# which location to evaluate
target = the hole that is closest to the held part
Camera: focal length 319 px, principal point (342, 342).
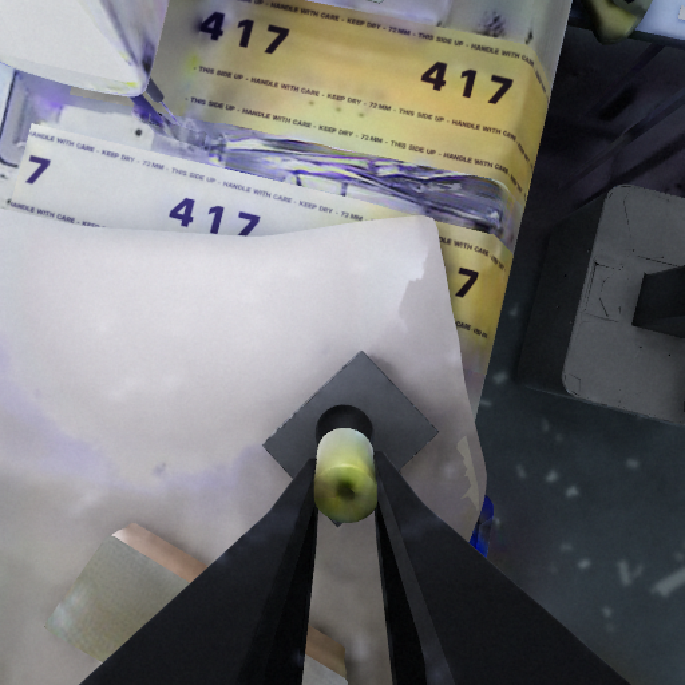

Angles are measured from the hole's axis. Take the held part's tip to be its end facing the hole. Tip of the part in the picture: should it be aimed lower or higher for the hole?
lower
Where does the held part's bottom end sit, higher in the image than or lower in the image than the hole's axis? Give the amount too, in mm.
0.2 mm higher
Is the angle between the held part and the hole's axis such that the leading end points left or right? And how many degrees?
0°
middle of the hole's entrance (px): (344, 435)
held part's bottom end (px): (345, 453)
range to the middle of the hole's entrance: 14.4 cm
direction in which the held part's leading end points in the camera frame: [0.01, -0.23, 0.97]
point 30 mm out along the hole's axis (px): (344, 458)
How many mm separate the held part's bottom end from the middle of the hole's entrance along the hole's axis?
Can't tell exactly when looking along the axis: probably 13 to 29 mm. A look from the side would help.
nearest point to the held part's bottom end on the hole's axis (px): (344, 454)
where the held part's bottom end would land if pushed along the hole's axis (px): (345, 434)
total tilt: 14°
